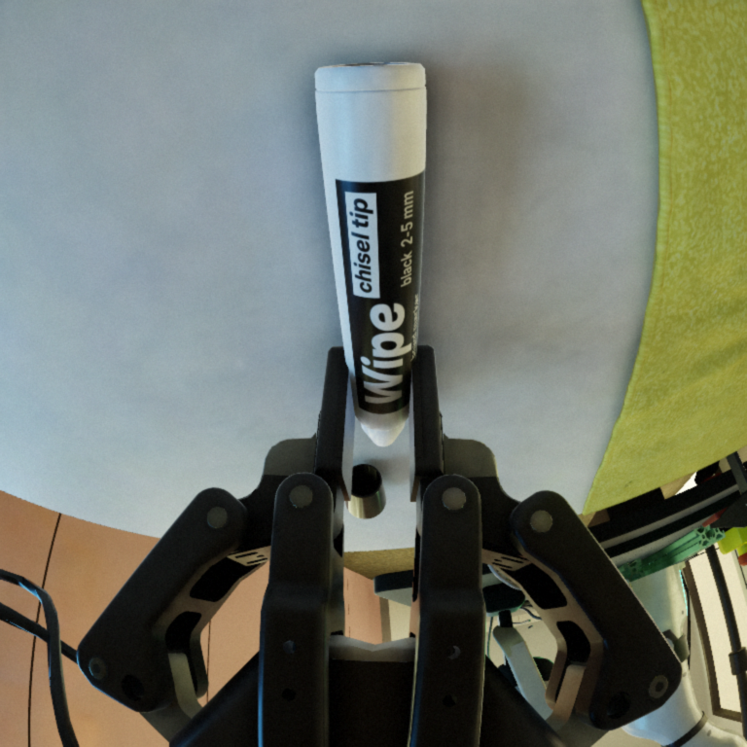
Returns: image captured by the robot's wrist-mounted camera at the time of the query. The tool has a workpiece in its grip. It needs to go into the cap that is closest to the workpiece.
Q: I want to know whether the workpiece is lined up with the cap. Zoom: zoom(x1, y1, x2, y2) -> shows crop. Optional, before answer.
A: zoom(300, 300, 530, 530)
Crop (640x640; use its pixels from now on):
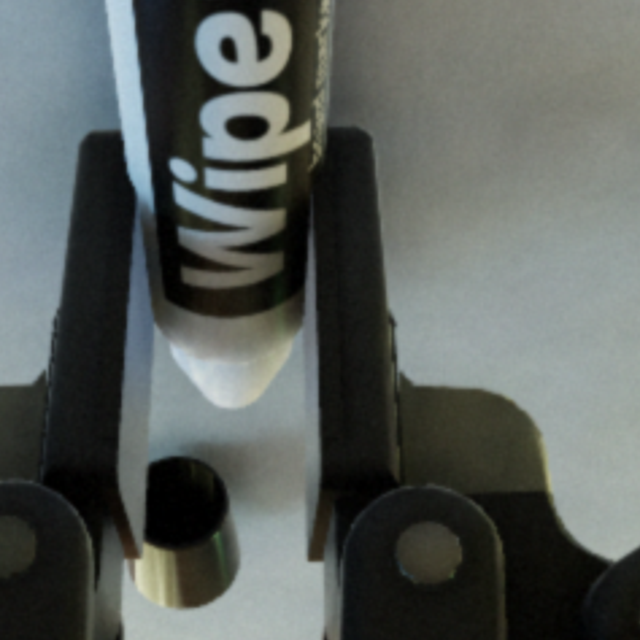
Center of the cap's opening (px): (176, 501)
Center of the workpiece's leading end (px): (232, 380)
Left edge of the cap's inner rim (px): (128, 504)
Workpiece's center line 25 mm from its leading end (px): (228, 253)
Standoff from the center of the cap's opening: 37.5 mm
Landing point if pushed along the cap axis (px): (234, 510)
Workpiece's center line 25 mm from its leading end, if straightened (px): (230, 252)
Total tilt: 1 degree
